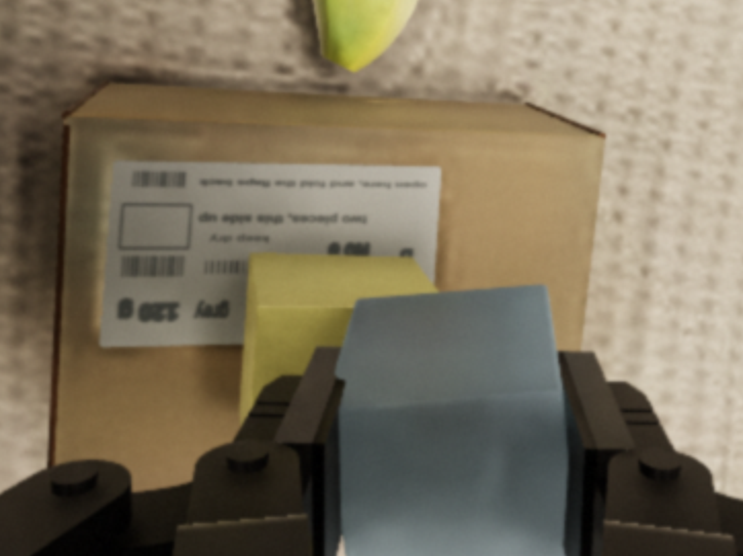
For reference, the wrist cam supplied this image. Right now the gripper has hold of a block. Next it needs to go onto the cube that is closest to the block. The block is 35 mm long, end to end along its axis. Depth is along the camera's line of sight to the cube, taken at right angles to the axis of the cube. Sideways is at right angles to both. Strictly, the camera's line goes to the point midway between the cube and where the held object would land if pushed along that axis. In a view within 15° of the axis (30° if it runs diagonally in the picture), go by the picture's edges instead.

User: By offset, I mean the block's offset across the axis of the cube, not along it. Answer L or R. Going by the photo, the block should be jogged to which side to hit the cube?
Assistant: L
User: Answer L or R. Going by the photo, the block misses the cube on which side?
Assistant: R
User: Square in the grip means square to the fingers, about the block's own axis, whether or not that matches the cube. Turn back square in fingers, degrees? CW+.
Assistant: +7°
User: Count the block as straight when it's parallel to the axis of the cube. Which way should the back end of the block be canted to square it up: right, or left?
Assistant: It should be canted right.
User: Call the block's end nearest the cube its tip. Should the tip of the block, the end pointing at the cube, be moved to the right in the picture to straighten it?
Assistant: No
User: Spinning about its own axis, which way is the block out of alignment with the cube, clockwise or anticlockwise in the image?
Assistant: It's out anticlockwise.
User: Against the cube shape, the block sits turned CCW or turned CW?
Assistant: CCW
